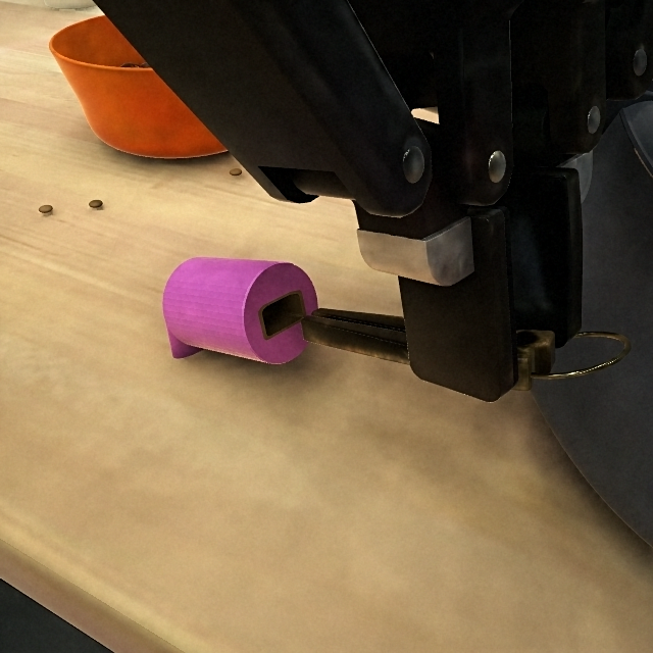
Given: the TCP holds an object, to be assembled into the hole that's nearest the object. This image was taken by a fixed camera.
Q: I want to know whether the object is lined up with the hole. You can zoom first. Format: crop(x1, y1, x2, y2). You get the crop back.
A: crop(240, 220, 460, 440)
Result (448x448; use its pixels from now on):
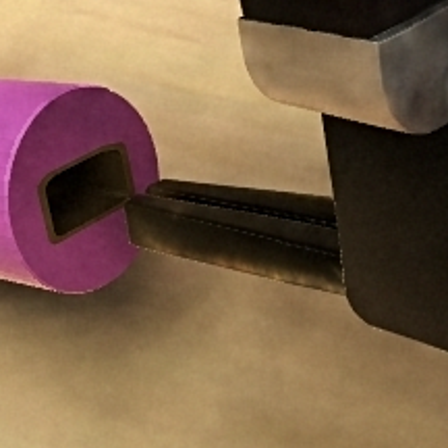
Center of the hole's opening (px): (87, 190)
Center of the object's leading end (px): (142, 209)
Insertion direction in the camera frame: [-0.73, -0.11, 0.67]
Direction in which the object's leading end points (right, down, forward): [-0.73, -0.12, 0.67]
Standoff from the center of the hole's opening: 0.0089 m
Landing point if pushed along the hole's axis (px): (96, 202)

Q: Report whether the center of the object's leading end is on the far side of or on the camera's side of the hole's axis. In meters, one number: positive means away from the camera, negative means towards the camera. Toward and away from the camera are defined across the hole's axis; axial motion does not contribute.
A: 0.0020

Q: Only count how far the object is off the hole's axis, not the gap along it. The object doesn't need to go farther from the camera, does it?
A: No, it doesn't.

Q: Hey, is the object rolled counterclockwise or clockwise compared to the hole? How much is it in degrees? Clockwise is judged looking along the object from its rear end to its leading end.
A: Clockwise, 2.2°

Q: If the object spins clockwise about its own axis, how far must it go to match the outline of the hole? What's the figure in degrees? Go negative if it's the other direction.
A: -2.2

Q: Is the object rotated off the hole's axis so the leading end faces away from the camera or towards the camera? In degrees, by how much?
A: Towards, 0.5°
